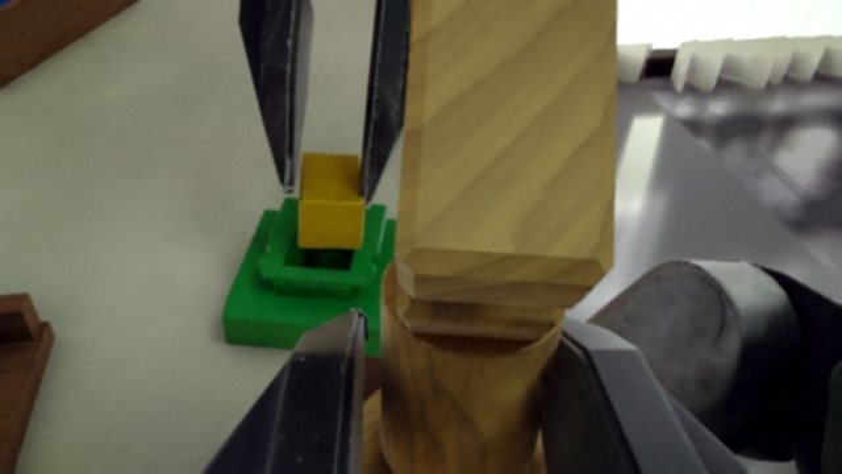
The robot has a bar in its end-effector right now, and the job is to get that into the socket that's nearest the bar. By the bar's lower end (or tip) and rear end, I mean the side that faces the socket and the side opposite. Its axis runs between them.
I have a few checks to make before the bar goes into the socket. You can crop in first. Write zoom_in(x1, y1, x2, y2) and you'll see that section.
zoom_in(260, 150, 410, 300)
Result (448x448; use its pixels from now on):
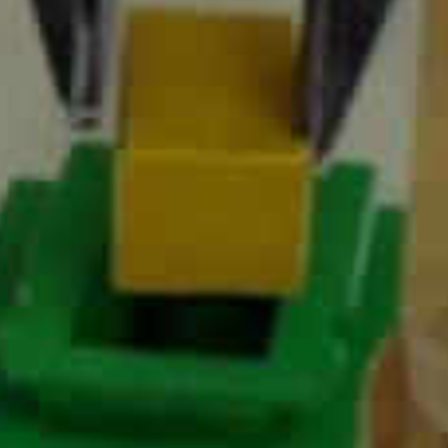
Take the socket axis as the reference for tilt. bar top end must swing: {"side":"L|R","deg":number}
{"side":"L","deg":5}
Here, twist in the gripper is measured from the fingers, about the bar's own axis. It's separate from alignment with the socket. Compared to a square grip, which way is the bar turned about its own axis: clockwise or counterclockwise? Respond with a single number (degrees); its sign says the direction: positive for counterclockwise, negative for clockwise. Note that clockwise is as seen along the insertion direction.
8
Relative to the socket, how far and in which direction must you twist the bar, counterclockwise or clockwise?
Twist it 10° clockwise.
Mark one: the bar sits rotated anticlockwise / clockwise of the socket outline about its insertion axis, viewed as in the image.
anticlockwise
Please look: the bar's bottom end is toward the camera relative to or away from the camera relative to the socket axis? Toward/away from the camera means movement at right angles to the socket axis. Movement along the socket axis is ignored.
Away
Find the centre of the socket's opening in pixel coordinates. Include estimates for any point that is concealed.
[194, 256]
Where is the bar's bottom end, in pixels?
[206, 214]
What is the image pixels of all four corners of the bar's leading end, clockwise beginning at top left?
[120, 136], [289, 143], [302, 301], [112, 295]
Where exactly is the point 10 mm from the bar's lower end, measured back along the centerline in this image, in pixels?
[211, 119]
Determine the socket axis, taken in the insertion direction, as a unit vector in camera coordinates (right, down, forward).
[-0.04, 0.79, 0.61]
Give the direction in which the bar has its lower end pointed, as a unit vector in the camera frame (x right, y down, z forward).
[-0.12, 0.82, 0.55]
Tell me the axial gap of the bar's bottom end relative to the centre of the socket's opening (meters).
0.0038 m
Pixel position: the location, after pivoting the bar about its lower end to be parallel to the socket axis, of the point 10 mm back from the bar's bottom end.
[202, 122]
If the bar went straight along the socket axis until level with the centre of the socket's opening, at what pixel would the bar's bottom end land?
[208, 248]
